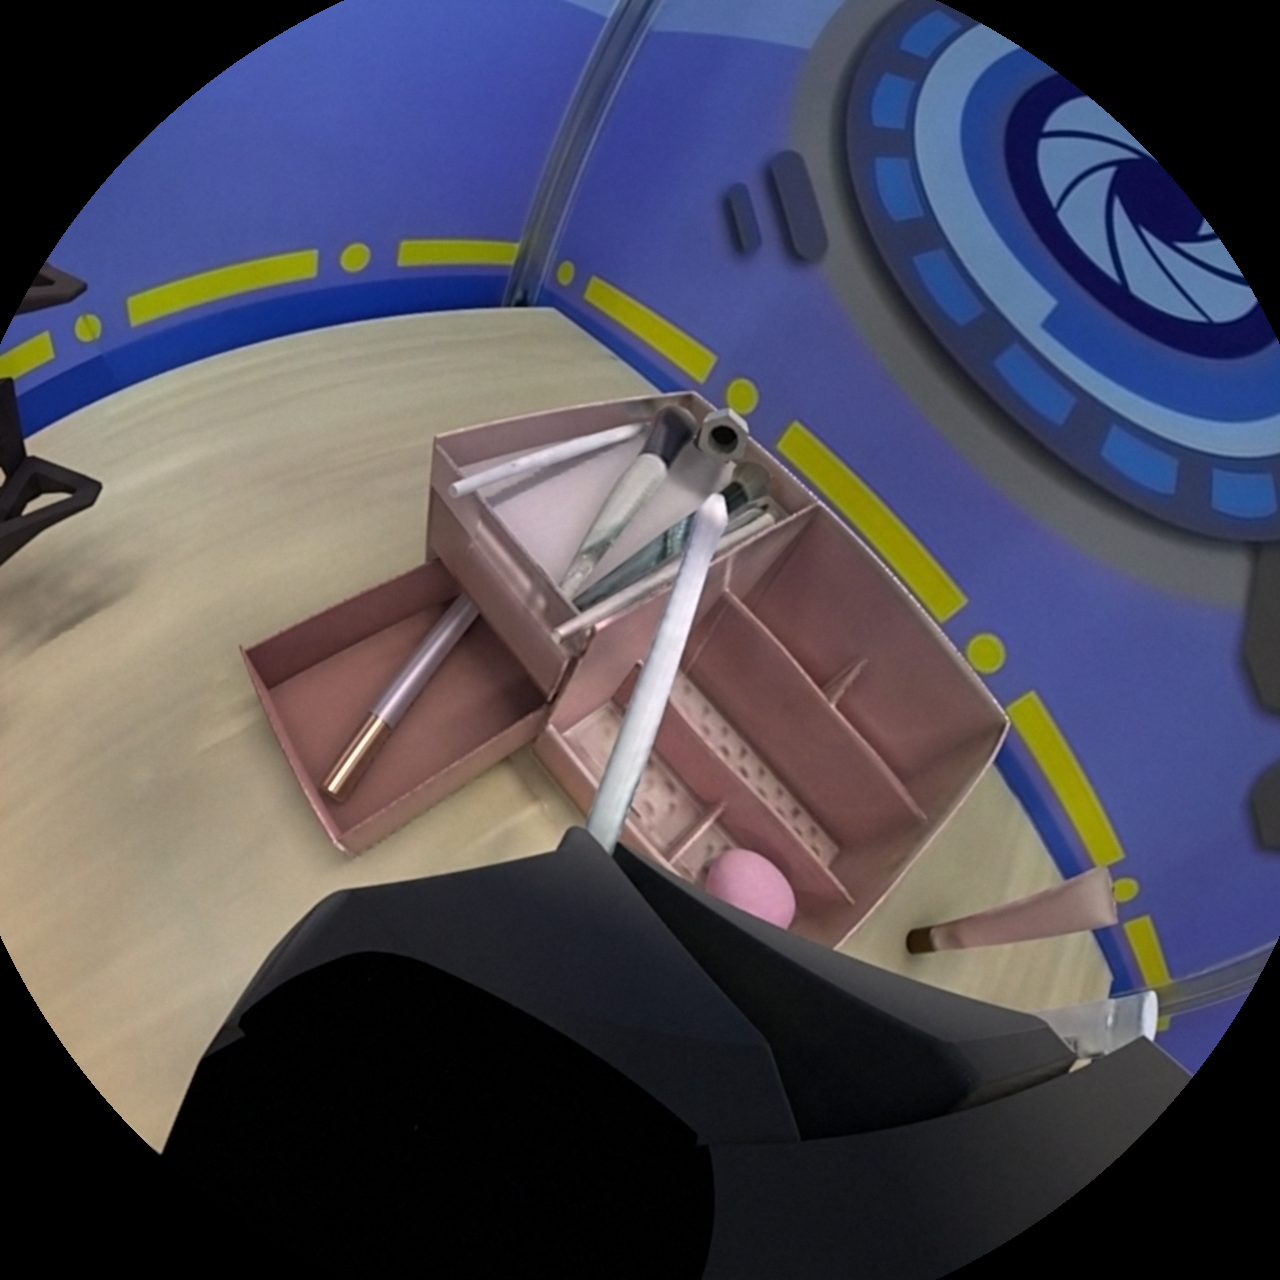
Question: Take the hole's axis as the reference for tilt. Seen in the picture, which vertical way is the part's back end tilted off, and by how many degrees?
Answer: Down, 26°
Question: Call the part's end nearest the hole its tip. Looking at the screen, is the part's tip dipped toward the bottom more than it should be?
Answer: No
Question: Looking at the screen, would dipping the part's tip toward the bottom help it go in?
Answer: Yes
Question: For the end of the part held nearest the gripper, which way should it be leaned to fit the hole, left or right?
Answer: right
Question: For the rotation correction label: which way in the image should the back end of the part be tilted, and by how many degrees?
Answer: Right, 9°
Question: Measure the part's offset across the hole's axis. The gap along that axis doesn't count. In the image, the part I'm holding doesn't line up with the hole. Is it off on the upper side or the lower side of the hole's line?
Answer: lower
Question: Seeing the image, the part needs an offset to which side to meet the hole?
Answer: The left
